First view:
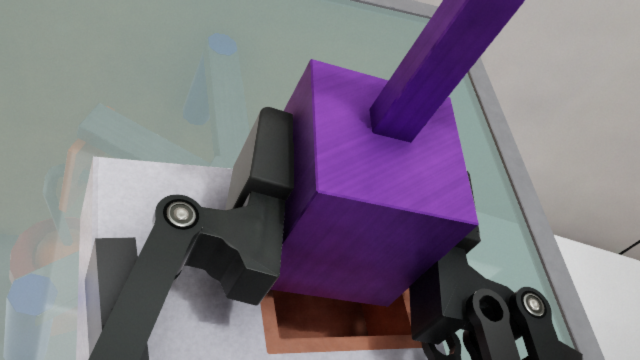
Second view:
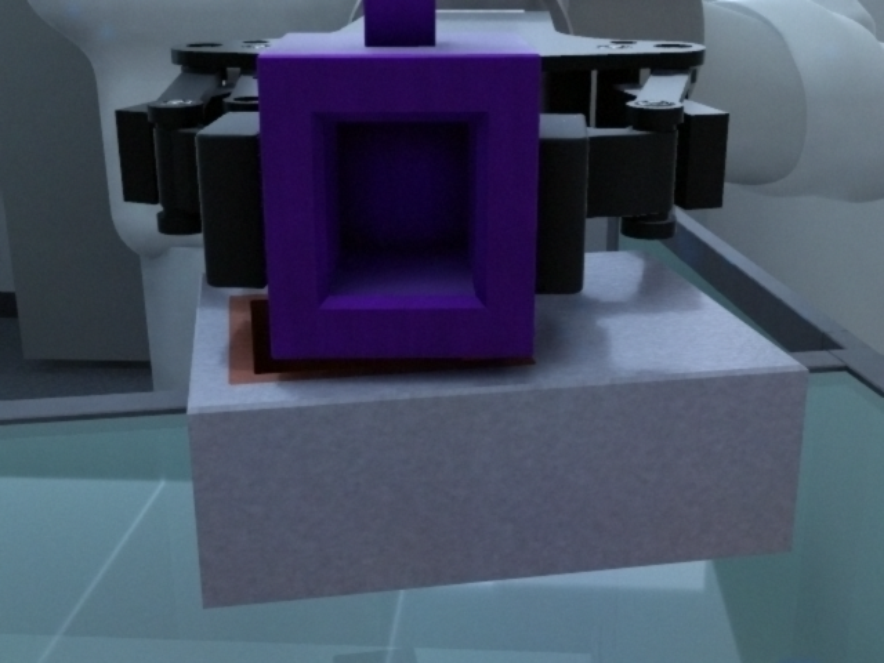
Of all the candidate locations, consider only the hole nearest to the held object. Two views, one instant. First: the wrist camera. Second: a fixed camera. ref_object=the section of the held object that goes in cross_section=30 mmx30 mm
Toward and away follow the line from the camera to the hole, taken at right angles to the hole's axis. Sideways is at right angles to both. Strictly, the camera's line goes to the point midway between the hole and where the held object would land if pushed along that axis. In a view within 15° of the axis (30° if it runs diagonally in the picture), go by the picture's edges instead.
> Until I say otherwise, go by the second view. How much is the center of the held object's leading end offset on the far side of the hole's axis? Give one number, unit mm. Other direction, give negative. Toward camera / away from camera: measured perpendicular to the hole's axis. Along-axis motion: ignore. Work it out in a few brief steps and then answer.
The second view: leading end at x=404, y=318, hole at x=368, y=326
The first view: leading end at x=319, y=234, hole at x=335, y=268
Let g be the gap along the axis, d the offset away from the second view's camera, and s the offset to the right in the second view
s ≈ 4.6 mm
In the second view it looks 1.0 mm out along the axis: 0.95 g + 0.31 d = 1.0
In the first view it looks 3.2 mm out along the axis: 0.61 g - 0.6 d - 0.52 s = 3.2
Solving: g = 3.1 mm, d = -6.2 mm
=> -6.2
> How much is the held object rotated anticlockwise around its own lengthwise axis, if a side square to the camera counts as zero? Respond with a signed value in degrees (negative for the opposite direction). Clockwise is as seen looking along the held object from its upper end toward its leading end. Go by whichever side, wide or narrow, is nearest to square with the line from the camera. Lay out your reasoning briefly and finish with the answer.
Across its leading end, its midline runs from x=285, y=318 to x=522, y=317
Square to the camera, that would run from x=285, y=319 to x=522, y=316
So it's rolled about 1° clockwise
=> -1
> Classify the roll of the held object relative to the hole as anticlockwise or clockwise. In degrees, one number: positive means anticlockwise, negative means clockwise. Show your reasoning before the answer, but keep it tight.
Across its leading end, its midline runs from x=285, y=318 to x=522, y=317
Matched to the hole, that would run from x=284, y=324 to x=519, y=311
So it's rolled about 9° clockwise
=> -9
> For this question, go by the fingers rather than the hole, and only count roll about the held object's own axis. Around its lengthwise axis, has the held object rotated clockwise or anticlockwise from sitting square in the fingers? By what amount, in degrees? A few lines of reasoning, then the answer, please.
Across its leading end, its midline runs from x=285, y=318 to x=522, y=317
Square in the fingers, that would run from x=286, y=315 to x=522, y=320
So it's rolled about 5° anticlockwise
=> 5° anticlockwise
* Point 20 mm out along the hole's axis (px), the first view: x=377, y=221
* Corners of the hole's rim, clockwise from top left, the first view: x=259, y=204, x=380, y=212, x=413, y=334, x=279, y=338
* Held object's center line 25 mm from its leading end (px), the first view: x=370, y=167
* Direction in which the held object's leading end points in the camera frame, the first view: [-0.38, 0.56, 0.73]
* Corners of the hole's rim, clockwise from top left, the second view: x=250, y=300, x=461, y=288, x=507, y=357, x=253, y=374
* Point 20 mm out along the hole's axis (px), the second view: x=364, y=177
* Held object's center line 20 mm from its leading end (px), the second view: x=402, y=161
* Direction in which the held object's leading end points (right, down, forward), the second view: [0.00, 0.95, 0.32]
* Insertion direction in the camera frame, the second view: [0.01, 0.95, 0.32]
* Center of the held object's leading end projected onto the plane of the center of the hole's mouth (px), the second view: x=404, y=340
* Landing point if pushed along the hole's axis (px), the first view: x=314, y=241
